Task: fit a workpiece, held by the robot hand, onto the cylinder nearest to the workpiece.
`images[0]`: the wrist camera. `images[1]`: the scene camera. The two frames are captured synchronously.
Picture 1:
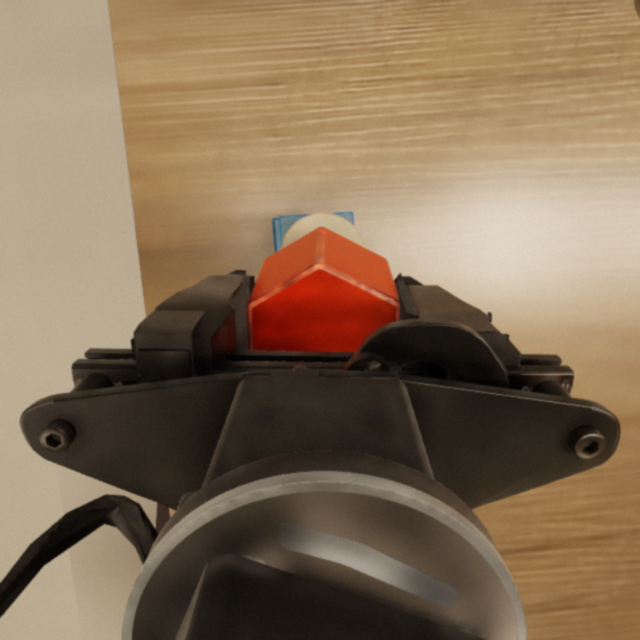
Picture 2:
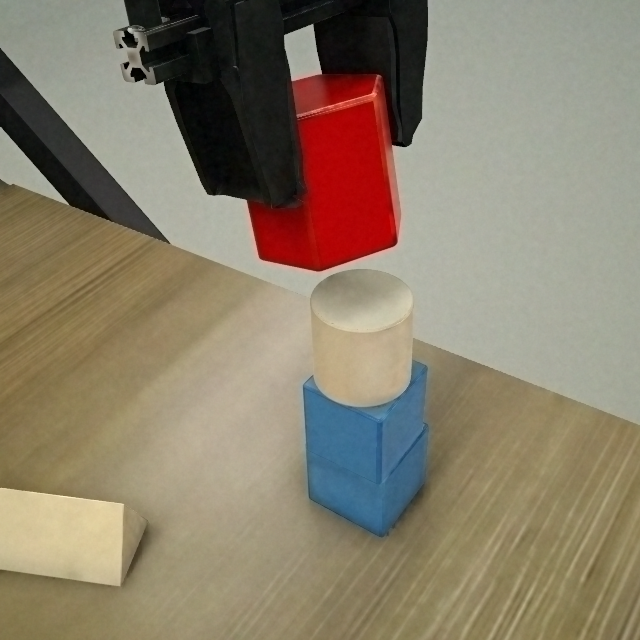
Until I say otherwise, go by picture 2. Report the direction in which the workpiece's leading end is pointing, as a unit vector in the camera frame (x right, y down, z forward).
[0.16, 0.87, 0.46]
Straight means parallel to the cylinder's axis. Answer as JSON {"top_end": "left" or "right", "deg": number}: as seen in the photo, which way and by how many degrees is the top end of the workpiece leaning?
{"top_end": "left", "deg": 8}
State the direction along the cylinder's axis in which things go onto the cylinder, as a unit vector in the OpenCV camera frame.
[0.03, 0.78, 0.63]
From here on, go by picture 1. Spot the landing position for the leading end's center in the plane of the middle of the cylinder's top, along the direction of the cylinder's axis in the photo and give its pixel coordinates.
(322, 287)
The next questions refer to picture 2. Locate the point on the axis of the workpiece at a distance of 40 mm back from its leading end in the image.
(306, 93)
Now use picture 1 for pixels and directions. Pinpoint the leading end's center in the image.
(324, 292)
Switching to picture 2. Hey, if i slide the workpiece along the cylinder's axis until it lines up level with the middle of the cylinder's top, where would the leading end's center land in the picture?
(332, 284)
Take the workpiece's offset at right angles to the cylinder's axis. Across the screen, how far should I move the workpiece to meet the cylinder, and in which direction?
8.3 mm to the right
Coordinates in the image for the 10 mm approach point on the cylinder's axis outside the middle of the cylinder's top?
(362, 268)
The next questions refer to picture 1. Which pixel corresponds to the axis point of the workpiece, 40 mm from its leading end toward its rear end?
(321, 345)
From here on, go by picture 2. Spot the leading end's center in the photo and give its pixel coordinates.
(331, 238)
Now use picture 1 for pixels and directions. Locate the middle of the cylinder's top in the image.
(322, 256)
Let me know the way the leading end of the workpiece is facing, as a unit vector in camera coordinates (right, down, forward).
[0.03, -0.37, 0.93]
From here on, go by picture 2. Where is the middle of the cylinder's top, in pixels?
(362, 298)
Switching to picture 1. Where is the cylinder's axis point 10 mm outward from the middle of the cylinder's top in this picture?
(324, 258)
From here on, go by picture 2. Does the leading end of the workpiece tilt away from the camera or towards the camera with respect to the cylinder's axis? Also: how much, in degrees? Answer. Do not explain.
towards, 11°
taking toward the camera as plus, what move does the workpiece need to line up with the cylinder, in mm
+6.3 mm
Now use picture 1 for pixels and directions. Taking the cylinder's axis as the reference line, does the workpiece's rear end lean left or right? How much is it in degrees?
left, 4°
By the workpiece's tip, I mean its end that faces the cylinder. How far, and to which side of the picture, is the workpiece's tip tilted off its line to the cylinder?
4° to the right
